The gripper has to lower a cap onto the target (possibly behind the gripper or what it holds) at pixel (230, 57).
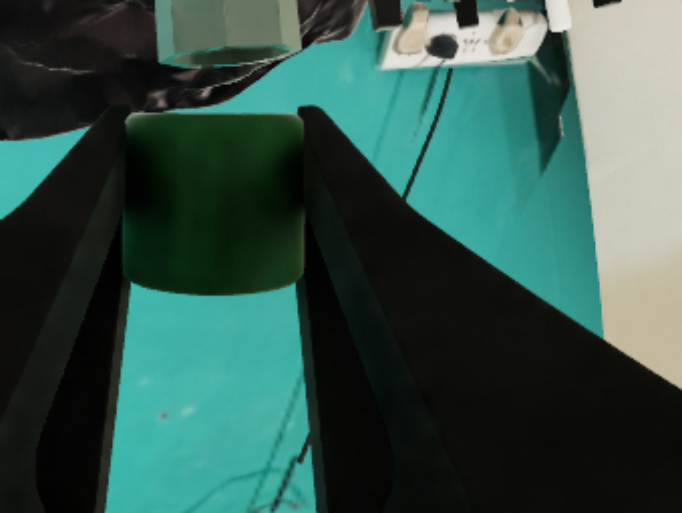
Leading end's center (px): (214, 113)
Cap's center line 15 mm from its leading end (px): (213, 228)
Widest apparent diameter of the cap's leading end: 178 px
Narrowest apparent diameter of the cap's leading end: 3 px
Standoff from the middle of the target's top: 6.8 mm
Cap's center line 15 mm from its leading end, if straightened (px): (223, 229)
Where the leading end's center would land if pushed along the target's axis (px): (210, 61)
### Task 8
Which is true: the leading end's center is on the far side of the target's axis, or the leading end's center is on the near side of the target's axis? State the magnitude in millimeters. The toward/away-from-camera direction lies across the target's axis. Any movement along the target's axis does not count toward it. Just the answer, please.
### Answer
2.5 mm to the far side
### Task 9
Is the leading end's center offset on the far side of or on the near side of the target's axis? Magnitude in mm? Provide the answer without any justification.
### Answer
2.5 mm to the far side
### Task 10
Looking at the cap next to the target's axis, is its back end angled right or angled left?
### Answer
Left
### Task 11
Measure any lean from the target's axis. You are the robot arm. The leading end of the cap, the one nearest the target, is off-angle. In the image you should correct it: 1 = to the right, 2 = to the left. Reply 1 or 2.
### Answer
2
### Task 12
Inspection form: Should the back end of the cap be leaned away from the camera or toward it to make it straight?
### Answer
The back end should be leaned 4° toward the camera.
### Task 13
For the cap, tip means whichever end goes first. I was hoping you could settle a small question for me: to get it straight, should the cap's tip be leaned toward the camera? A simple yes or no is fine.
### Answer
No
